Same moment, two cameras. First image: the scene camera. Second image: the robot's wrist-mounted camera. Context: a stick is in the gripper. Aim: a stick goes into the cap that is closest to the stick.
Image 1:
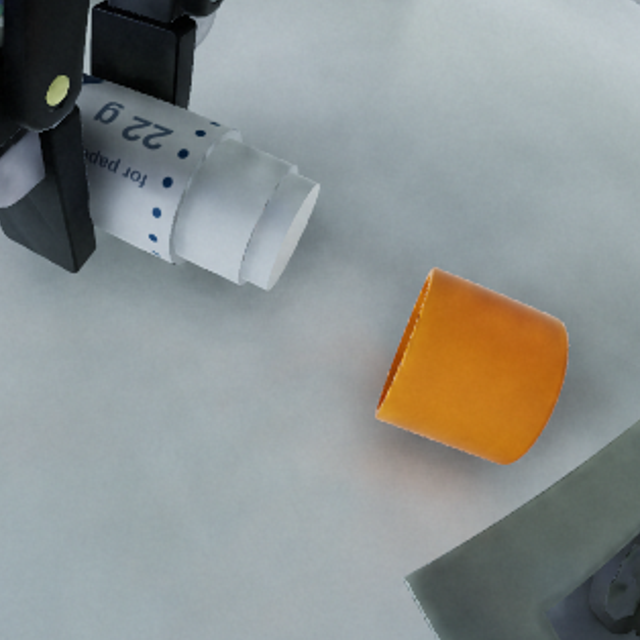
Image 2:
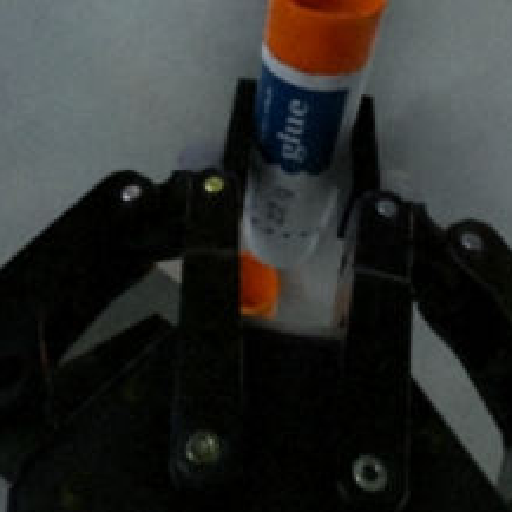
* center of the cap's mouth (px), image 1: [404, 342]
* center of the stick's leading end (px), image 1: [293, 237]
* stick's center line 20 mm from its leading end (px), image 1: [197, 193]
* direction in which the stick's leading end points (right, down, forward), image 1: [0.90, 0.43, 0.05]
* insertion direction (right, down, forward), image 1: [0.93, 0.36, -0.07]
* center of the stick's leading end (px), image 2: [278, 241]
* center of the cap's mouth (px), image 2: [242, 279]
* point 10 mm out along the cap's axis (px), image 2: [245, 260]
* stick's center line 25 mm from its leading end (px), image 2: [288, 191]
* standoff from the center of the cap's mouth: 24.9 mm
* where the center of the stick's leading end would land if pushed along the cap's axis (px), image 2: [269, 292]
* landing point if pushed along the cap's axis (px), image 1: [424, 286]

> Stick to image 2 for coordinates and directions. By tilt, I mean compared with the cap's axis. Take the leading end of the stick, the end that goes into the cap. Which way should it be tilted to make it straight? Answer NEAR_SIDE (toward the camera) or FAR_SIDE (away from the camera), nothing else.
NEAR_SIDE

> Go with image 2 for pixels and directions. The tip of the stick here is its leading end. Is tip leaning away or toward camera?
away

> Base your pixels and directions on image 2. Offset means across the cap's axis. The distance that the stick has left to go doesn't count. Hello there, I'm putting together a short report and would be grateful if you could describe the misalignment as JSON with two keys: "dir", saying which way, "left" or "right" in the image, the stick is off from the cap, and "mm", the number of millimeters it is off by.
{"dir": "right", "mm": 10.1}

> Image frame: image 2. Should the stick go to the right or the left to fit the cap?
It should go to the left.

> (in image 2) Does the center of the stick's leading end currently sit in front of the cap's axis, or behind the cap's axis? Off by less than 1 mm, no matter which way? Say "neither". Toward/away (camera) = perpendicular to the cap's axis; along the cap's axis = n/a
in front

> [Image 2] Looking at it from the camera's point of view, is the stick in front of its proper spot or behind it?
front
